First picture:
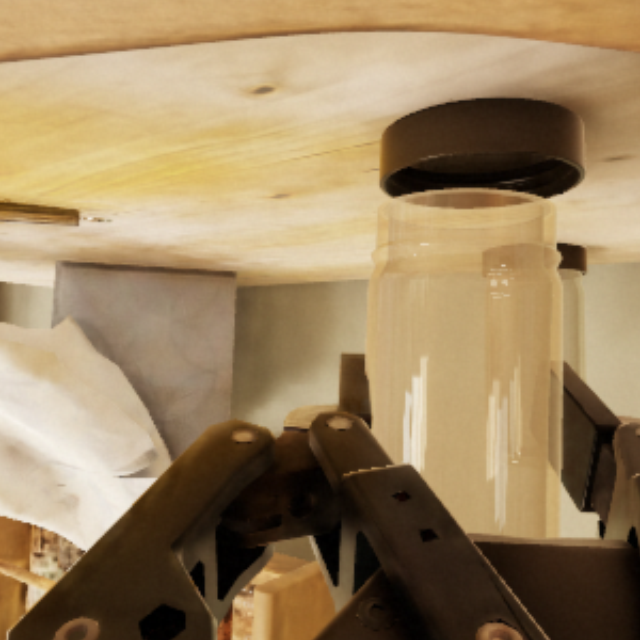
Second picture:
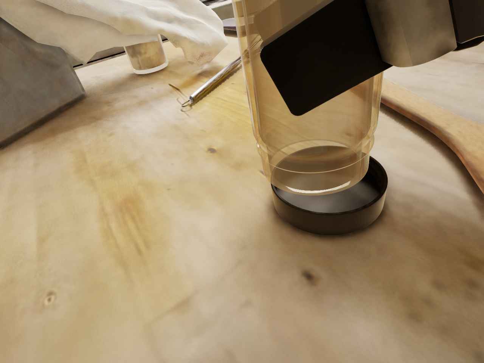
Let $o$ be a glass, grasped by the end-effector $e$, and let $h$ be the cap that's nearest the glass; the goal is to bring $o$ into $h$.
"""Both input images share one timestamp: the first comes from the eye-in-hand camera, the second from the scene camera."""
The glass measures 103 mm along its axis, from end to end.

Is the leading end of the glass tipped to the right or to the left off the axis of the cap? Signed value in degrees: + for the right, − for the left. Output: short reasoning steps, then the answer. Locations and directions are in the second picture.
Leading end at (313, 162)
50 mm back along its center line: (309, 40)
If it were straight, that would be at (310, 40)
The difference has a component of 0.9 px to the left
At about 3.08 px/mm, that's 0.9 / 3.08 = 0.3 mm
Its tail end leans asin(0.3 / 50) = 0° that way
So: 0

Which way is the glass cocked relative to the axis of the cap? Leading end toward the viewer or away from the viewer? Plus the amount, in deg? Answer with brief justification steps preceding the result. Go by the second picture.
Leading end at (313, 162)
50 mm back along its center line: (309, 40)
If it were straight, that would be at (310, 40)
The difference has a component of 1.0 px away from the viewer
At about 0.8 px/mm, that's 1.0 / 0.8 = 1.2 mm
Its tail end leans asin(1.2 / 50) = 1° that way, so its leading end points toward the viewer
So: Toward, 1°
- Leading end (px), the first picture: (464, 212)
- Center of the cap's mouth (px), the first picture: (478, 184)
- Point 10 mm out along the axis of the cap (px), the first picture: (478, 223)
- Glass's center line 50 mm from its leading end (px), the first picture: (459, 408)
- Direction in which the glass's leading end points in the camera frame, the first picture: [0.05, -0.99, 0.09]
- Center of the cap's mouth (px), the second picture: (326, 175)
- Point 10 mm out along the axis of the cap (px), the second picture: (326, 156)
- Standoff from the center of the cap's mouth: 5.9 mm
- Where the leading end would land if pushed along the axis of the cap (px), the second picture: (313, 173)
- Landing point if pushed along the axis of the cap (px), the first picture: (464, 190)
